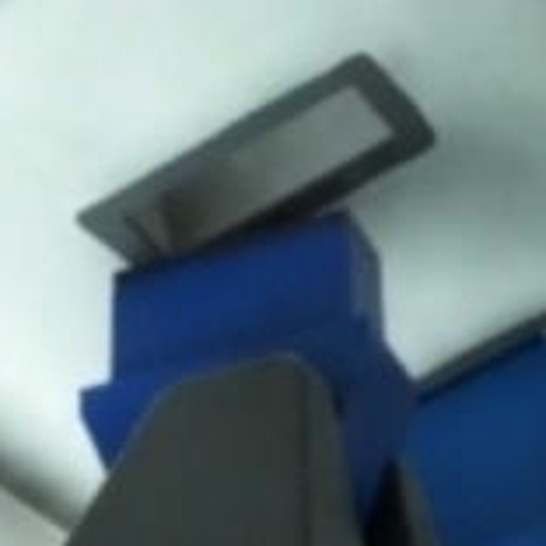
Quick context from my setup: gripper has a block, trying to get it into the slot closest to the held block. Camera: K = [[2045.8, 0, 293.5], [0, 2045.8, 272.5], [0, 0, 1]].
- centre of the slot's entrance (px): (260, 178)
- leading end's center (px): (246, 264)
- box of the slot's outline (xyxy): [119, 82, 401, 267]
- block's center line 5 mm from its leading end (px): (247, 322)
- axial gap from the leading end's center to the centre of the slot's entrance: 3 mm
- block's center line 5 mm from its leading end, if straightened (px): (261, 317)
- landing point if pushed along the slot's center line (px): (236, 231)
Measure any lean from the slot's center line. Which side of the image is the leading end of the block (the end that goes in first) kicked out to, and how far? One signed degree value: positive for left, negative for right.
-12°
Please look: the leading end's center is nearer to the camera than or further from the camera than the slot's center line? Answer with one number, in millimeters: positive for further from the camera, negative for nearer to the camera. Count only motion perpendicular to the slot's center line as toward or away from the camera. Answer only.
5
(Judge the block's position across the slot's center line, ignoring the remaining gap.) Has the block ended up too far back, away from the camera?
Yes
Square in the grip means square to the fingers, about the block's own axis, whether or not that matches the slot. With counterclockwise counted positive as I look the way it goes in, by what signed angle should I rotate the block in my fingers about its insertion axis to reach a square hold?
5°
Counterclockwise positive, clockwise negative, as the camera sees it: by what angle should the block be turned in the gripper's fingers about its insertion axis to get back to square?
5°
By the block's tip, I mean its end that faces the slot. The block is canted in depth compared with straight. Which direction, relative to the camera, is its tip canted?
Toward the camera
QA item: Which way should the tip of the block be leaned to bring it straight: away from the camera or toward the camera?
The tip should be leaned 3° away from the camera.
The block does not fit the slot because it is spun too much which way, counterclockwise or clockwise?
clockwise
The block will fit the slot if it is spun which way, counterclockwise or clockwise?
counterclockwise
